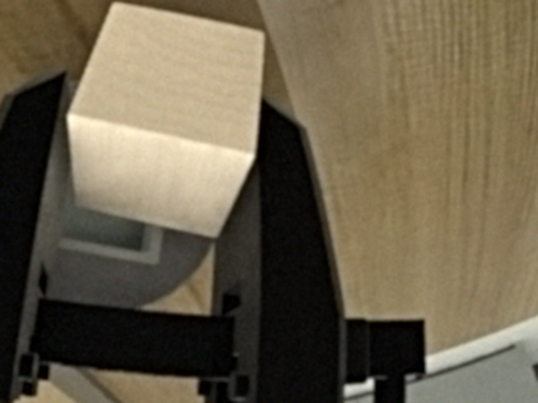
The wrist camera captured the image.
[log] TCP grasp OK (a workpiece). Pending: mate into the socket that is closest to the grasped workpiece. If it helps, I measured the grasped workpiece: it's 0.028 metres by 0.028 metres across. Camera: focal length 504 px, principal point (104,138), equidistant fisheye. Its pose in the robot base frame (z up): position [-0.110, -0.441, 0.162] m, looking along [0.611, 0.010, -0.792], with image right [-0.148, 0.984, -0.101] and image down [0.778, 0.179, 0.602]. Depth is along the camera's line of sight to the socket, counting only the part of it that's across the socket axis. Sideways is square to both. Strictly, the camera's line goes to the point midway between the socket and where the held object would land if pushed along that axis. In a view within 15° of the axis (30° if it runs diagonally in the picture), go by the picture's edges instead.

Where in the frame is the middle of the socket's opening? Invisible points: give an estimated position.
(101,187)
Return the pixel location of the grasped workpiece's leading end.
(160,163)
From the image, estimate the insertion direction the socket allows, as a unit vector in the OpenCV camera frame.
[-0.08, 0.40, 0.91]
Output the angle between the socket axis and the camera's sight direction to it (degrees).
18
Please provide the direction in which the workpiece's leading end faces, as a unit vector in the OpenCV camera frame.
[0.00, 0.58, 0.81]
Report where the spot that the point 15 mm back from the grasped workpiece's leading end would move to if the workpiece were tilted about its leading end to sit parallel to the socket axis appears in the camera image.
(175,133)
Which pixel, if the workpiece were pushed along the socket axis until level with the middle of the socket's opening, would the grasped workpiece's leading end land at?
(139,202)
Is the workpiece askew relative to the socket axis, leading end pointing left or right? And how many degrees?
8° right
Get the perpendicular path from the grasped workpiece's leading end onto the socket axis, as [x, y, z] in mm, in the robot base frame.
[-1.1, -10.2, -2.0]
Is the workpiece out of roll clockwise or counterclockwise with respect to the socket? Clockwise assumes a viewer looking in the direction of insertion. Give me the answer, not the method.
clockwise
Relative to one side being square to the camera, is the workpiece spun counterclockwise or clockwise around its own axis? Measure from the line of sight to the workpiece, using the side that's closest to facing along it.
clockwise
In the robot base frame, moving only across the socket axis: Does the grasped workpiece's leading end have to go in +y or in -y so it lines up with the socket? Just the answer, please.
-y
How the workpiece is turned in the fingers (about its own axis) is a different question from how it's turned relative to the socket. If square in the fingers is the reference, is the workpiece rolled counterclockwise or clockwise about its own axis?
clockwise
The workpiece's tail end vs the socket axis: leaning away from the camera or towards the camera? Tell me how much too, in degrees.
10° away
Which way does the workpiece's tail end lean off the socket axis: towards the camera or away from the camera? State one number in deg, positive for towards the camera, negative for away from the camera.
-10
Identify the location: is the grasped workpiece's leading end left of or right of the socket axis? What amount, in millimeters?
10.5 mm right
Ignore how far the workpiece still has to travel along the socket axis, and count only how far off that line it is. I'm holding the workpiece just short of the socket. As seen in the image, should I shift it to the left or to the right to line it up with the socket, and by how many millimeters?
To the left, 10.5 mm
